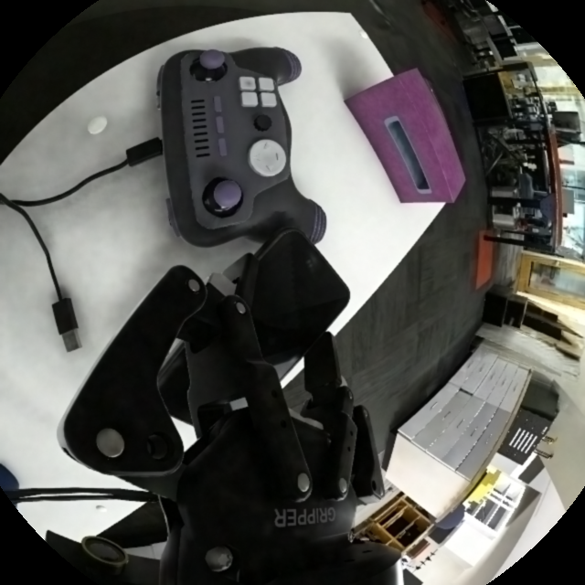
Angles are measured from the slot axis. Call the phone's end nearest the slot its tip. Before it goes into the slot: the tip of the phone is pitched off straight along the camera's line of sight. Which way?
Toward the lens
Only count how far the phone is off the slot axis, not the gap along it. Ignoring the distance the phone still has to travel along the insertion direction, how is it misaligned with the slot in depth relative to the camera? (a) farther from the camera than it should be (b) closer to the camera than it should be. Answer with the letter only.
b
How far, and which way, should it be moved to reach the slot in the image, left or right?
5.6 mm left
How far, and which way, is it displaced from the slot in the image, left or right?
5.6 mm right
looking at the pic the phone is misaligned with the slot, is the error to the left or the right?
to the right
